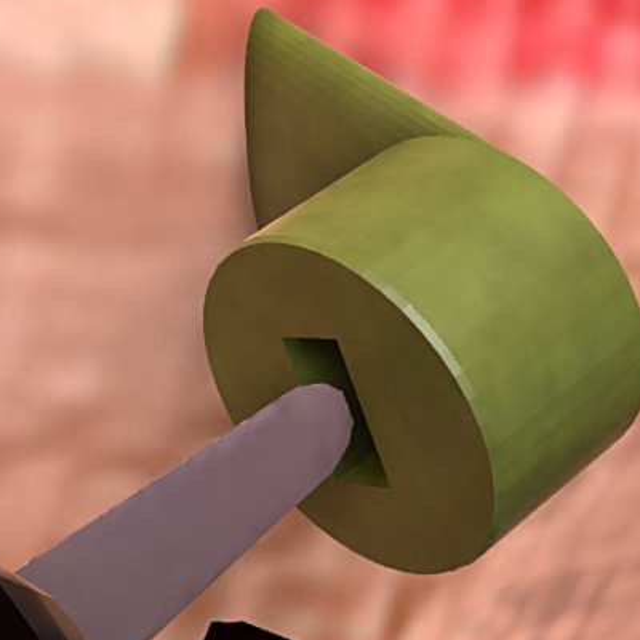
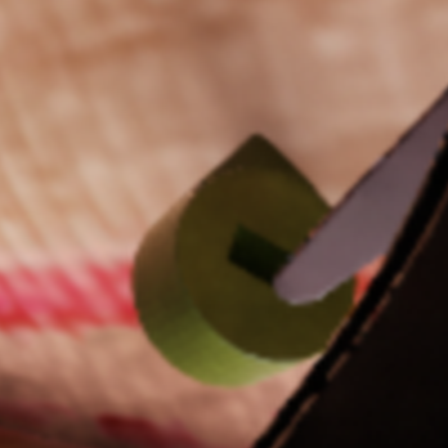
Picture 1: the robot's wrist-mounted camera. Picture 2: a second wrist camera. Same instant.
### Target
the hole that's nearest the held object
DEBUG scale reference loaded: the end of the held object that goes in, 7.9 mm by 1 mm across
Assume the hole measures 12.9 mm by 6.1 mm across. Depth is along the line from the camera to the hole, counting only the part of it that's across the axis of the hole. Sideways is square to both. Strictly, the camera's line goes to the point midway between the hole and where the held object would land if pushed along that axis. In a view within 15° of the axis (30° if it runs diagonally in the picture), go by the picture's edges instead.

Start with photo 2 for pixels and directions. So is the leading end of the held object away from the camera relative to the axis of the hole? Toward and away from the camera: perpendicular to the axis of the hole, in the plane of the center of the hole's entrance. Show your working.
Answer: Photo 2: leading end at (284, 296), hole at (270, 263)
Photo 1: leading end at (348, 403), hole at (336, 413)
Let g be the gap along the axis, d the offset away from photo 2's camera, and s the offset downward in photo 2
s ≈ 4.8 mm
In photo 2 it looks -0.9 mm out along the axis: 0.54 g + 0.84 d - 0.02 s = -0.9
In photo 1 it looks -1.1 mm out along the axis: 0.84 g + 0.23 d - 0.48 s = -1.1
Solving: g = 2.1 mm, d = -2.3 mm
Final answer: no
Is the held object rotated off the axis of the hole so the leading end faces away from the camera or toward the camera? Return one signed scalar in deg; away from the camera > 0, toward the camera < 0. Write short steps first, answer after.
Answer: If it were straight, the held object would be seen about 33° from end-on
It's seen about 35° from end-on
Its back end leans 35 - 33 = 2° away from the camera, so its leading end points toward the camera
Final answer: -2
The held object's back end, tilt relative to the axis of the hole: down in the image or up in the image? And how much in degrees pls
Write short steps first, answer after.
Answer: Leading end at (284, 296)
30 mm back along its center line: (397, 207)
If it were straight, that would be at (402, 230)
The difference has a component of 22.1 px up in the image
At about 8.44 px/mm, that's 22.1 / 8.44 = 2.6 mm
Its back end leans asin(2.6 / 30) = 5° that way, so its leading end points down in the image
Final answer: up, 5 degrees
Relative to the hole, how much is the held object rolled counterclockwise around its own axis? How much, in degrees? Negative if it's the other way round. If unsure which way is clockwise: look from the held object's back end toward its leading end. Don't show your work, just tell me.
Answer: 6
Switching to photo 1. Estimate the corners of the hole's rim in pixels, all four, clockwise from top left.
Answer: (280, 333), (336, 339), (393, 493), (336, 480)
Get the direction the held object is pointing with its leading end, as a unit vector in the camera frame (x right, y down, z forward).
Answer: [0.79, -0.52, 0.32]
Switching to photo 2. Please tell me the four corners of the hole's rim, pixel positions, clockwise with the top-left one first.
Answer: (238, 222), (315, 267), (303, 303), (224, 259)
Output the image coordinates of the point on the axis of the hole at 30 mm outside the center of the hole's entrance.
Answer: (384, 194)
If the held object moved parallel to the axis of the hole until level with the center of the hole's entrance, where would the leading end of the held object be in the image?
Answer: (276, 300)
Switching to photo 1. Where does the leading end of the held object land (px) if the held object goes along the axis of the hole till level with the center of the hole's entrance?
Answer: (369, 388)
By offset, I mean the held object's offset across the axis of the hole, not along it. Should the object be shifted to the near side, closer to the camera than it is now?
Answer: No
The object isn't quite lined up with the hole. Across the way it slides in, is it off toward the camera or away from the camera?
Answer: toward
